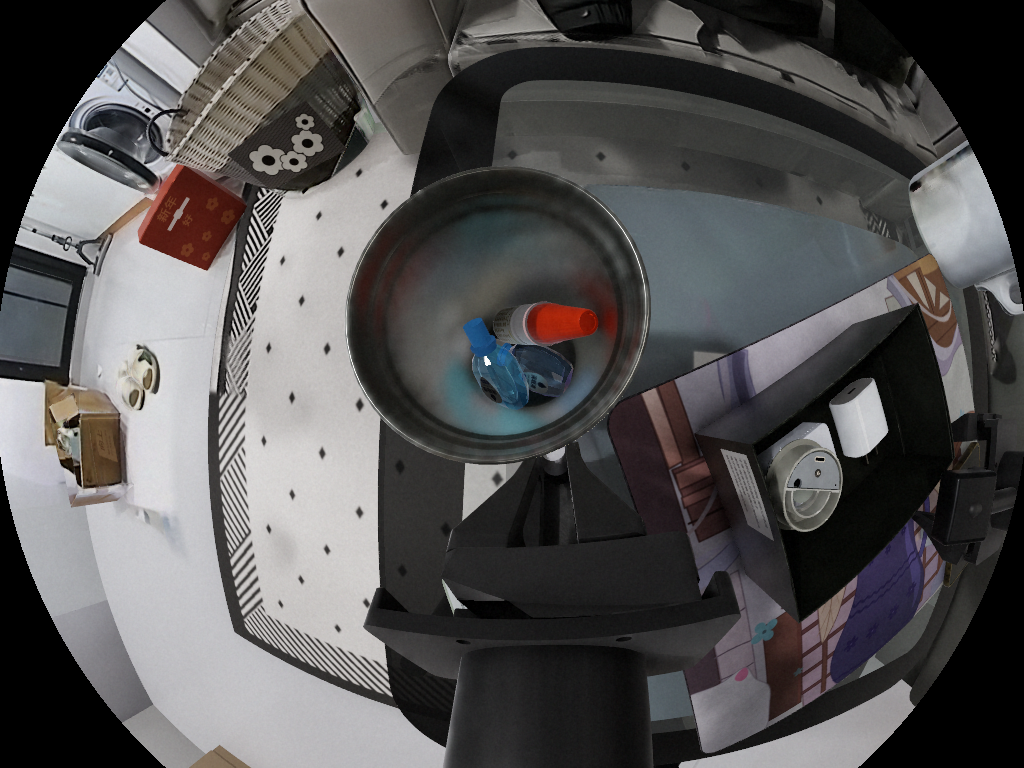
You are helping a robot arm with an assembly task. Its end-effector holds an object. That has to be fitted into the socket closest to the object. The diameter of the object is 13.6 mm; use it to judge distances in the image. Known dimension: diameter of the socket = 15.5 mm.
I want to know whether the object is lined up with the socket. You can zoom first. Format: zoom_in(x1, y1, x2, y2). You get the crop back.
zoom_in(500, 400, 600, 500)
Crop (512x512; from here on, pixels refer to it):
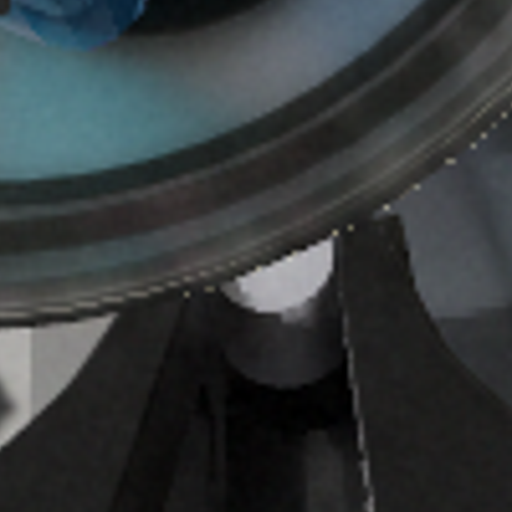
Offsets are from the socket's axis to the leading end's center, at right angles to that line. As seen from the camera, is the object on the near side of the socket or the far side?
far
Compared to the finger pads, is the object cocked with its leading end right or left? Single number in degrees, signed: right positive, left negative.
0.1
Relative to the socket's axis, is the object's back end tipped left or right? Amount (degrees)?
left, 0.7 deg
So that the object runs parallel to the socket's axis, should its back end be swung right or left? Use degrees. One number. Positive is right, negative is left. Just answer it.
0.7
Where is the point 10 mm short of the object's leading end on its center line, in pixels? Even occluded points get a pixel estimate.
(277, 278)
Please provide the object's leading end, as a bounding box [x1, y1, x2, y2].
[218, 262, 358, 386]
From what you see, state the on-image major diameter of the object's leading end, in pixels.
141 px
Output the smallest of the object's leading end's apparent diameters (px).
123 px
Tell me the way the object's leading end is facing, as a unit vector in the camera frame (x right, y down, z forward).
[0.21, 0.61, 0.77]
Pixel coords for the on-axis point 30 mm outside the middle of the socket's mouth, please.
(268, 219)
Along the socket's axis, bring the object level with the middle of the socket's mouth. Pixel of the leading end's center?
(291, 341)
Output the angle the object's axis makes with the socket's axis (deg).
0.8 deg
